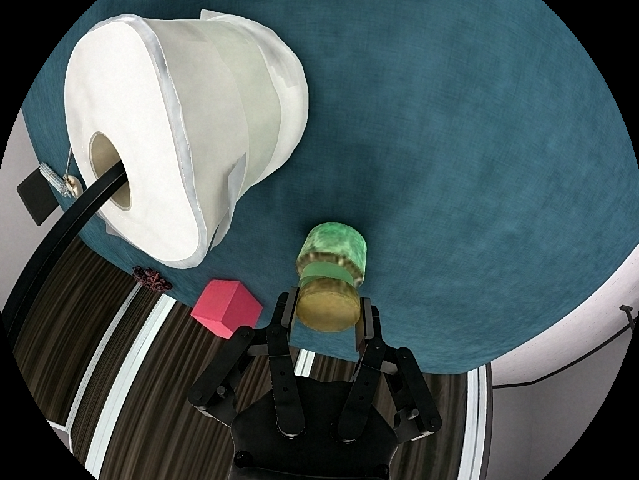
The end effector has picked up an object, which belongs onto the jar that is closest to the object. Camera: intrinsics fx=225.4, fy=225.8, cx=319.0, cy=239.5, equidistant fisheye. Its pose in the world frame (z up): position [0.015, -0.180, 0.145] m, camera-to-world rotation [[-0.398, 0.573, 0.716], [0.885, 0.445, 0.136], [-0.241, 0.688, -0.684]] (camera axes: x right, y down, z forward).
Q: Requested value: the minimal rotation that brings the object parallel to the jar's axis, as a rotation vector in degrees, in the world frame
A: [2, 14, 0]
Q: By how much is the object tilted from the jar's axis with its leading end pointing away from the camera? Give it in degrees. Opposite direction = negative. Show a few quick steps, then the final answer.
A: If it were straight, the object would be seen about 61° from end-on
It's seen about 48° from end-on
Its tail end leans 61 - 48 = 13° nearer to the camera, so its leading end points further from the camera
=> +13
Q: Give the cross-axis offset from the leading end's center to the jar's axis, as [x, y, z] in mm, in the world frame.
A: [1.9, -4.9, 0.0]
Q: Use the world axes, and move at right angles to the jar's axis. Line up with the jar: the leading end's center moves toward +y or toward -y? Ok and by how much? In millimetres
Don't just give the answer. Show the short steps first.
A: Move to the right ≈ -5.3 mm, along [-0.31, 0.95, 0.00]
Move further from the camera ≈ 0.3 mm, along [0.95, 0.31, 0.00]
y: -5.3 × 0.95 + 0.3 × 0.31 = -4.9 mm
=> 4.9 mm -y
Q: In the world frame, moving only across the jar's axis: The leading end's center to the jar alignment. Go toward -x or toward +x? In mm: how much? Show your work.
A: Move to the right ≈ -5.3 mm, along [-0.31, 0.95, 0.00]
Move further from the camera ≈ 0.3 mm, along [0.95, 0.31, 0.00]
x: -5.3 × -0.31 + 0.3 × 0.95 = 1.9 mm
=> 1.9 mm +x
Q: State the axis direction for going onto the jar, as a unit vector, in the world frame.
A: [0.00, 0.00, -1.00]
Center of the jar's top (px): [324, 291]
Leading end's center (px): [329, 300]
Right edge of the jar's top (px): [350, 298]
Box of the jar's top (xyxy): [298, 275, 350, 305]
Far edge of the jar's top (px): [321, 304]
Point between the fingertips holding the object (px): [328, 304]
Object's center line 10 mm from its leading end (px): [328, 310]
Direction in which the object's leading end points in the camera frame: [0.10, -0.54, 0.83]
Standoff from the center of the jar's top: 6.2 mm
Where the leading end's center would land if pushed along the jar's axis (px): [330, 293]
